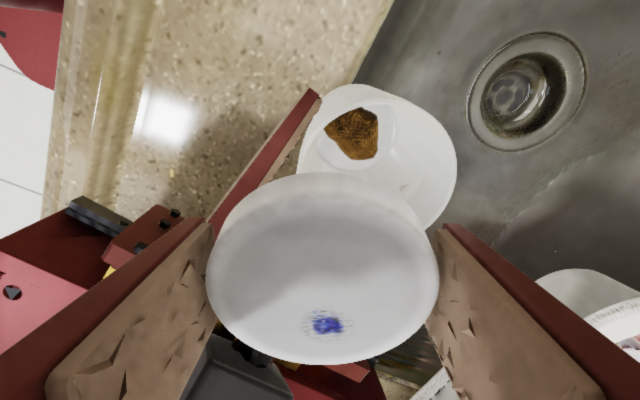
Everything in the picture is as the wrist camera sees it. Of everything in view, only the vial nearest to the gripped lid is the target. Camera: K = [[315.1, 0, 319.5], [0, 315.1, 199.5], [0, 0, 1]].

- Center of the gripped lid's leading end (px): (322, 264)
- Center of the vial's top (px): (376, 183)
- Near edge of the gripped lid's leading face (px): (298, 172)
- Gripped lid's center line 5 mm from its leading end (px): (322, 282)
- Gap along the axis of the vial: 18 mm
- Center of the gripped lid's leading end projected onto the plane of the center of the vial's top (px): (321, 220)

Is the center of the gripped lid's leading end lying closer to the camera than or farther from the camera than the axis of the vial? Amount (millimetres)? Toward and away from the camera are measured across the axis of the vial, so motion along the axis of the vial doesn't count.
Farther, 8 mm

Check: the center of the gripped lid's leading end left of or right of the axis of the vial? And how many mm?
Left, 15 mm

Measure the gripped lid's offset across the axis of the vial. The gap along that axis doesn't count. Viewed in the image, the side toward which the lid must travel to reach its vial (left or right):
Right

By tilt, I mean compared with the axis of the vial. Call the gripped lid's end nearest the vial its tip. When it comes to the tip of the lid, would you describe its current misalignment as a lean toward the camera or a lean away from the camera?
Toward

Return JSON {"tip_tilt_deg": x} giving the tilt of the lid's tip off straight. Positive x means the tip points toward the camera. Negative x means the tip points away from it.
{"tip_tilt_deg": 4}
